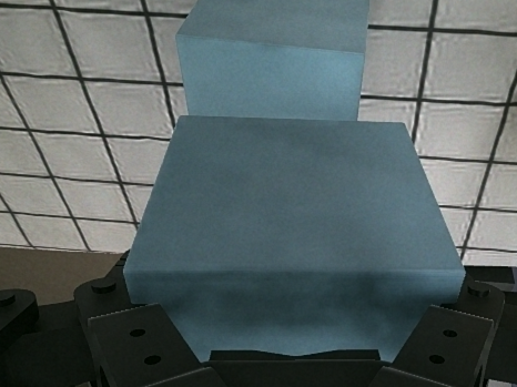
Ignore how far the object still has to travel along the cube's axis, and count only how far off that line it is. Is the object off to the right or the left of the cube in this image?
The right
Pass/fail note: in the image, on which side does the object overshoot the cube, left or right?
Right
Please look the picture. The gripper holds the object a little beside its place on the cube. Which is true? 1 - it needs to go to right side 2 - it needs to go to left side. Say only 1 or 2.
2
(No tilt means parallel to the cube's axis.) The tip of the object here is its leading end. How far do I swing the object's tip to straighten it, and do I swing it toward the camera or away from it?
10°, toward the camera
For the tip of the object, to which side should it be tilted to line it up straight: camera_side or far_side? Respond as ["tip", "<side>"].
["tip", "camera_side"]
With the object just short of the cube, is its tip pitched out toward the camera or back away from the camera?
Back away from the camera
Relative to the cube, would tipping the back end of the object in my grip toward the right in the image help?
No
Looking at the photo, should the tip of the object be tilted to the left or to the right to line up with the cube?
To the right.
